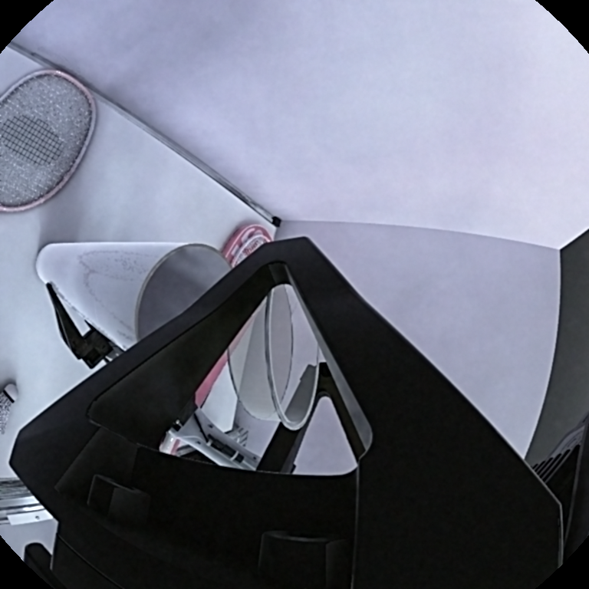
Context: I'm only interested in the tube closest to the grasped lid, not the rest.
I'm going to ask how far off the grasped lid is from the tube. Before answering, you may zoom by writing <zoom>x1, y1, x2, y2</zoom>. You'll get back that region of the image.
<zoom>90, 170, 360, 440</zoom>
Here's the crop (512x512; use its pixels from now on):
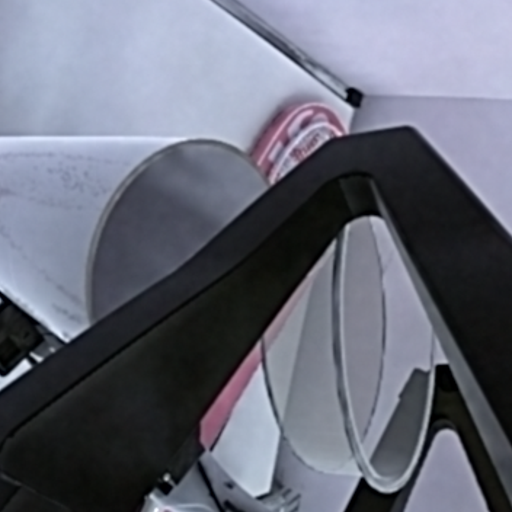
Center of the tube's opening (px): (202, 273)
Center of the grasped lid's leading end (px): (338, 316)
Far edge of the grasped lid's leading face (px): (383, 332)
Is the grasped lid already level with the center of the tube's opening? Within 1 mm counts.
No
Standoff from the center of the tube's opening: 40 mm
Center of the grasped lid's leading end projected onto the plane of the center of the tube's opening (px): (203, 276)
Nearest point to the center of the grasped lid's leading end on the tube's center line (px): (337, 312)
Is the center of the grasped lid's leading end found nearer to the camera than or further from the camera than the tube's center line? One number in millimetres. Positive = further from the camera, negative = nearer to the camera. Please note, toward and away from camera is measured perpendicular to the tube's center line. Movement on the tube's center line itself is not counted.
1
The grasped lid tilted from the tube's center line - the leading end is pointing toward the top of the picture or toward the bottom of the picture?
Down
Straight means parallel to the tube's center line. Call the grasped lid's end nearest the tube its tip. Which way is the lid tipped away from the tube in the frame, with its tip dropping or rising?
dropping
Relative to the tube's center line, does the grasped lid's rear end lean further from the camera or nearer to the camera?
Further
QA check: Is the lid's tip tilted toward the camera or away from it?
The tip is tilted 8° toward the camera.
